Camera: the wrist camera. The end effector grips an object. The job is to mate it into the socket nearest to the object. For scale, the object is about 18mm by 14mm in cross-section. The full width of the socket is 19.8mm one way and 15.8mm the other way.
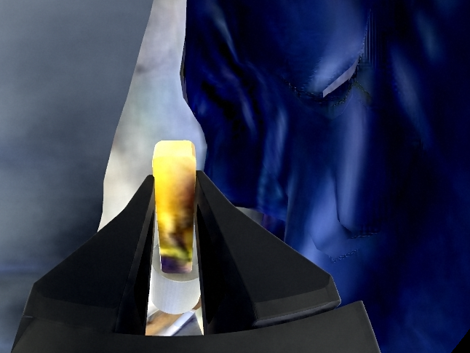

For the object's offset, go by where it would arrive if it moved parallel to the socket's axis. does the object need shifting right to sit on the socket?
yes

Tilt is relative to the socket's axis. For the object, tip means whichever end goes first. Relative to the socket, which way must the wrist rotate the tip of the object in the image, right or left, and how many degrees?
Left, 5 degrees

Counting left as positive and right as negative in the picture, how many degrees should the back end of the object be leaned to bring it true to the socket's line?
-5°

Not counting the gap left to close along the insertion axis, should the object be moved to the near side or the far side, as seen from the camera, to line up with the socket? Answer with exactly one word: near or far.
far

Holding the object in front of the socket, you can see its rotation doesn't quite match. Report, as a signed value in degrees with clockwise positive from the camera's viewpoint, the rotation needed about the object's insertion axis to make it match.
-14 degrees

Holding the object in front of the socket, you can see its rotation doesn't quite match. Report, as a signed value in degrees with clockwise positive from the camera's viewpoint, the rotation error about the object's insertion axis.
+14 degrees
